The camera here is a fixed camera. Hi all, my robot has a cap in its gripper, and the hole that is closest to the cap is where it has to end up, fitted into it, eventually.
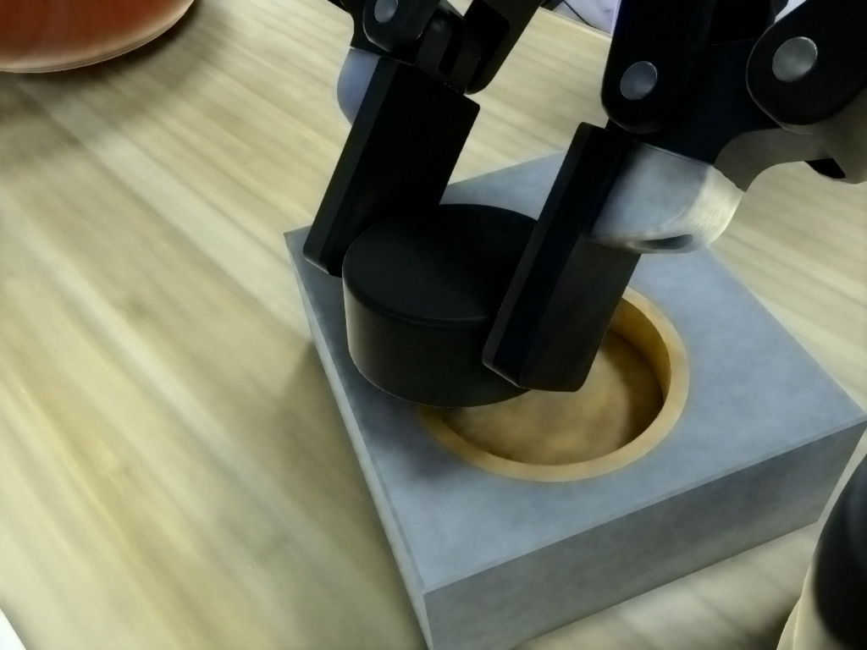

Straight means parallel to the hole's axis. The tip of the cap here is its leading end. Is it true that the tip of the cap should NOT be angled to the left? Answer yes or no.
yes

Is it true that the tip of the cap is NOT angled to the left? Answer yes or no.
no

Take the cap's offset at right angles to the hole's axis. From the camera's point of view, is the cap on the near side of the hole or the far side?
The far side.

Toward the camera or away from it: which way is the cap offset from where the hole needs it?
Away

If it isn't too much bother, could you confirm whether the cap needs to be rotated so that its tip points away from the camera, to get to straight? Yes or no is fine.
Yes

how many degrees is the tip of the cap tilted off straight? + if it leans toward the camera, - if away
+10.4°

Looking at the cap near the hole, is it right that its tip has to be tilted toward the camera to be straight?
No

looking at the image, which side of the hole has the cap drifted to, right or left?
left

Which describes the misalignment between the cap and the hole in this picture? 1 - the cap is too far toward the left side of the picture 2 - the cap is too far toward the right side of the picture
1

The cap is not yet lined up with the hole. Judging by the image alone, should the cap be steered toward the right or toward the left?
Toward the right
